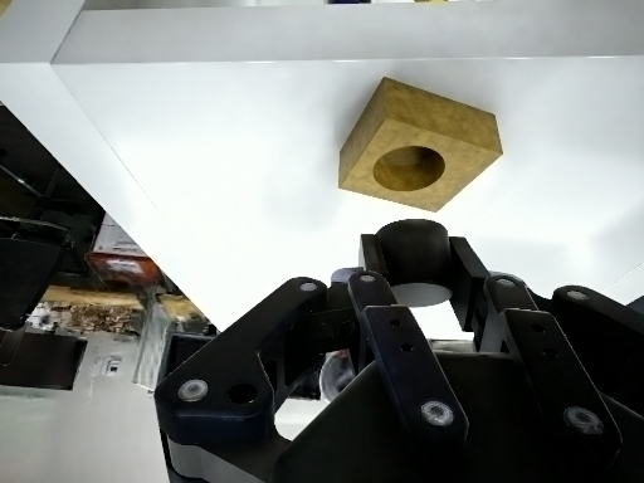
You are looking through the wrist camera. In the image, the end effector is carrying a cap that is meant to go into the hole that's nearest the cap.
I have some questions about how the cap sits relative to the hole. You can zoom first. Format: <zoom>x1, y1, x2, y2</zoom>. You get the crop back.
<zoom>300, 100, 520, 320</zoom>
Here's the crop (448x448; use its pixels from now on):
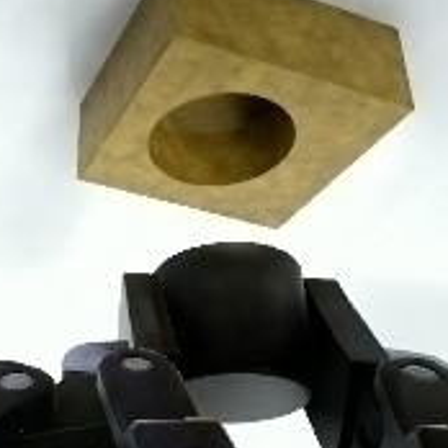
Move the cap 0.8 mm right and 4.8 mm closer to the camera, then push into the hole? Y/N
Yes. It's already straight, so go ahead.
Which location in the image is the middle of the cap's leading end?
(224, 278)
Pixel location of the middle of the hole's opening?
(220, 143)
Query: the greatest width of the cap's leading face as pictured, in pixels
152 px
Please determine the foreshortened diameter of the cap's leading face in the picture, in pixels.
70 px
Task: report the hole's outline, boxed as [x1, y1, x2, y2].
[148, 92, 295, 186]
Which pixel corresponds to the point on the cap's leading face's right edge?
(303, 273)
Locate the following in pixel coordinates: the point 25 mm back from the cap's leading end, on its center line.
(232, 394)
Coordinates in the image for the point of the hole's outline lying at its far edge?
(222, 185)
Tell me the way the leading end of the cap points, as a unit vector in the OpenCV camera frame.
[0.05, -0.89, 0.46]
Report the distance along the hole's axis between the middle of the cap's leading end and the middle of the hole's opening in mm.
30.9 mm
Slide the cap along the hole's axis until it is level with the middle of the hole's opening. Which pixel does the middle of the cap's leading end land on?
(217, 156)
